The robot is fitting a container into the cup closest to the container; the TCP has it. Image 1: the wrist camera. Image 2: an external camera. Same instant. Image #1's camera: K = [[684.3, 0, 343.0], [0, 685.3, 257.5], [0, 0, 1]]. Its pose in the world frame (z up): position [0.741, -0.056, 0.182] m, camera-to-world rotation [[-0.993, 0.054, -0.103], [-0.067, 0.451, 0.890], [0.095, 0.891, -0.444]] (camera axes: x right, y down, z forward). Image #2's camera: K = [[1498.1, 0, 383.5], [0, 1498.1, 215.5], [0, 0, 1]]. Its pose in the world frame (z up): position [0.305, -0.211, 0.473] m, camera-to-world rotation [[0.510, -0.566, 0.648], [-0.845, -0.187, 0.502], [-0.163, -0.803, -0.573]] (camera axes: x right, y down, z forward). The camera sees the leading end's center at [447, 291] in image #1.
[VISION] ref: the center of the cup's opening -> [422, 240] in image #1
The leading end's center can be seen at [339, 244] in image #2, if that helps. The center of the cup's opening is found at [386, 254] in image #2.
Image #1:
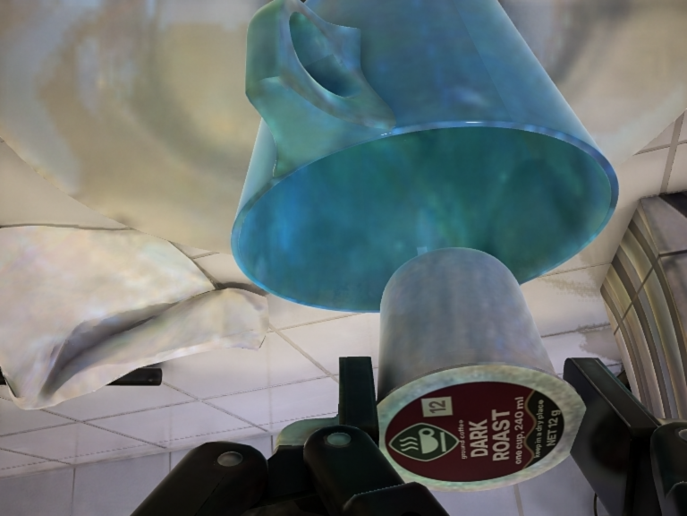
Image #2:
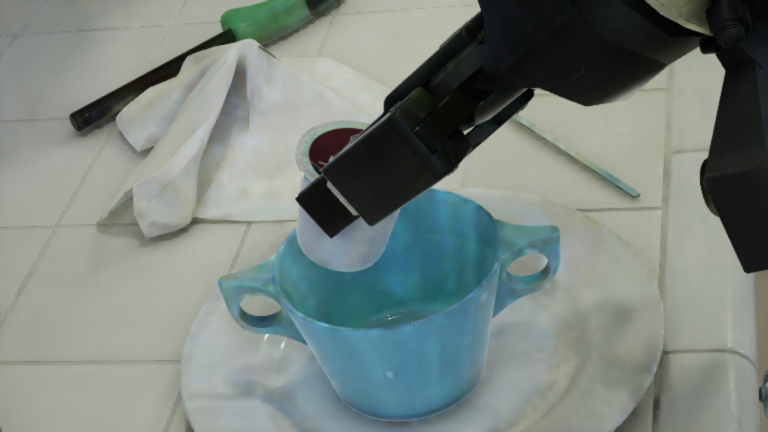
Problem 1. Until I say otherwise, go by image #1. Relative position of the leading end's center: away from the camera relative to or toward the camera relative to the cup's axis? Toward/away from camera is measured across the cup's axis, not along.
Away

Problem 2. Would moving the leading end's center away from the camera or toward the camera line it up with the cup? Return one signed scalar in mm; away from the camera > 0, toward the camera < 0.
-18.1

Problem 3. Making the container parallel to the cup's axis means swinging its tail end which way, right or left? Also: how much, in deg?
0°

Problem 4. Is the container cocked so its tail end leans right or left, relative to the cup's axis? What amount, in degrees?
0°

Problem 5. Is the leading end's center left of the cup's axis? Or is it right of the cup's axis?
Right

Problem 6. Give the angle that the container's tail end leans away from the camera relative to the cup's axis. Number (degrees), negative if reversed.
-21

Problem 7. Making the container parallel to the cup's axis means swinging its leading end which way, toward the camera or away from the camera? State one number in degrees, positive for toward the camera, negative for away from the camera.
+21
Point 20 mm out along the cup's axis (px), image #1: [434, 312]
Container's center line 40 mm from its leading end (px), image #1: [469, 413]
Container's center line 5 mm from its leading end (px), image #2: [341, 235]
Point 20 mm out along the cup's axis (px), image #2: [378, 215]
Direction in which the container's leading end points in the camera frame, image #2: [-0.20, 0.74, 0.65]
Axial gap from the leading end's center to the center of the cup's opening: 7.7 mm
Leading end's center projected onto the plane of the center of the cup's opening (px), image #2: [342, 258]
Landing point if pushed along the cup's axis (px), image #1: [443, 266]

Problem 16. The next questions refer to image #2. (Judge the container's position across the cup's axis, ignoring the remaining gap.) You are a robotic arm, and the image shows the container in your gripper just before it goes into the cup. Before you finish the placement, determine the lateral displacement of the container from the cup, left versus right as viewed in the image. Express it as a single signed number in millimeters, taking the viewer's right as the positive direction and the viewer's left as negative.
-18.3 mm
